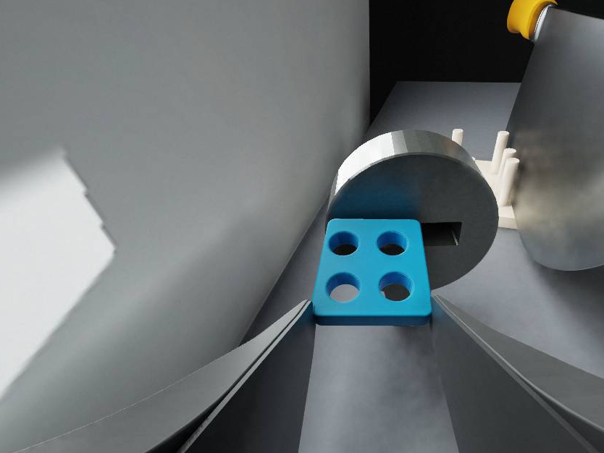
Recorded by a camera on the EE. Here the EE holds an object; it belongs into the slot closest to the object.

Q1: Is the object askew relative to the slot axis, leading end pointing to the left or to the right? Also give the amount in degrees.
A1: 3° right
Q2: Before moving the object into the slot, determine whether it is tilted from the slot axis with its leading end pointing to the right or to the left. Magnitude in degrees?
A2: 3° right
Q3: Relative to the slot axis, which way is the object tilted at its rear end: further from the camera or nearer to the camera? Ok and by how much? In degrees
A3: 14° further
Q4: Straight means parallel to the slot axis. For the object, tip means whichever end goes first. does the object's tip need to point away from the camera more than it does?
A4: yes
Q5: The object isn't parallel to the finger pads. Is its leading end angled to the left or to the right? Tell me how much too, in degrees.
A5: 3° right
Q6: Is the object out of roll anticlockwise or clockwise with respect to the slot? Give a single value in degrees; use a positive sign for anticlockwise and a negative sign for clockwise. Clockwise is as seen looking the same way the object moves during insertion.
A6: -1
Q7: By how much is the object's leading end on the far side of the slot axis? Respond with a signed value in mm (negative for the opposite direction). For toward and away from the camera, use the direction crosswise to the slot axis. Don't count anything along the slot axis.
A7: -10.1
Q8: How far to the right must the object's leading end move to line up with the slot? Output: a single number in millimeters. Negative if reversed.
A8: 16.0
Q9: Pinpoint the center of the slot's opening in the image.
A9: (410,235)
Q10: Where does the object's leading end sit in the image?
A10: (373,224)
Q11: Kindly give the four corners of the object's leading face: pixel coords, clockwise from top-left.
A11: (329,218), (417,217), (415,230), (331,231)
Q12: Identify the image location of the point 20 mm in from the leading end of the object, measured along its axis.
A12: (373,262)
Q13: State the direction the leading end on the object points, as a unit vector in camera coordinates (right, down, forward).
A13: [0.02, -0.81, 0.59]
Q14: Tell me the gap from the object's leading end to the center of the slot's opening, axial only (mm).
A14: 2.9
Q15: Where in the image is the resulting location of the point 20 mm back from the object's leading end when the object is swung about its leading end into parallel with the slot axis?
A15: (373,254)
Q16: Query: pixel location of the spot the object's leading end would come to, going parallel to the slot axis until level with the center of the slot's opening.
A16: (373,220)
